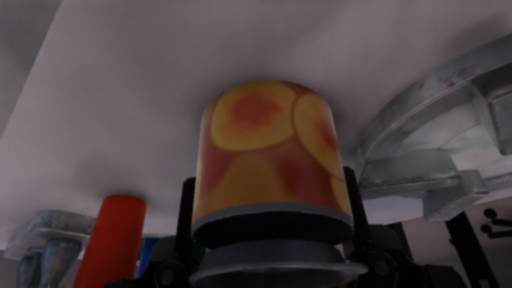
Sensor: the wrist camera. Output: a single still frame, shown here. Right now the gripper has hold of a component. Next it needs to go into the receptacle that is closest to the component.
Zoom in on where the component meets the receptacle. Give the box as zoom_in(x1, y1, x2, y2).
zoom_in(120, 18, 390, 288)
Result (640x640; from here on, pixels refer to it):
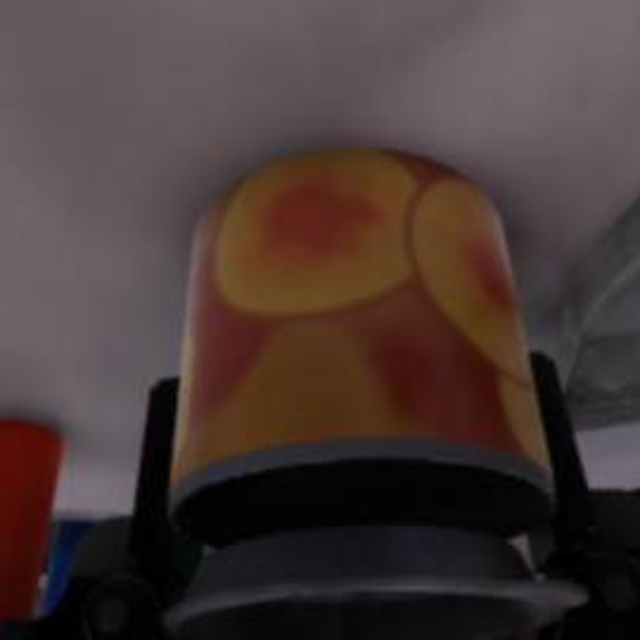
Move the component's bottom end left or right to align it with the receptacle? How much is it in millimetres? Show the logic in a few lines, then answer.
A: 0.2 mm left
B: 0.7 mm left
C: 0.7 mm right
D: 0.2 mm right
Leading end at (358, 568), receptacle at (360, 523)
Gap along the axis ≈ 4.6 mm
Pushed straight in, it lands at (357, 541)
Its miss has a component of 4.1 px left
Scale that way ≈ 5.78 px/mm
Offset = 4.1 / 5.78 = 0.7 mm
So: C
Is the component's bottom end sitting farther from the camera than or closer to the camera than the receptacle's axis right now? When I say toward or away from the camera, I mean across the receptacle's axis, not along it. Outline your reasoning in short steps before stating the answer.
Leading end at (358, 568), receptacle at (360, 523)
Gap along the axis ≈ 4.6 mm
Pushed straight in, it lands at (357, 541)
Its miss has a component of 17.6 px farther from the camera
Scale that way ≈ 1.46 px/mm
Offset = 17.6 / 1.46 = 12.1 mm
So: farther
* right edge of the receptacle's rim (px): (546, 517)
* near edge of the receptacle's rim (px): (358, 459)
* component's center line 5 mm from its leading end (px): (360, 599)
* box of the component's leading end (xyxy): [195, 523, 522, 598]
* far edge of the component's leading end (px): (360, 597)
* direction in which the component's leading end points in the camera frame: [-0.03, -0.82, 0.57]
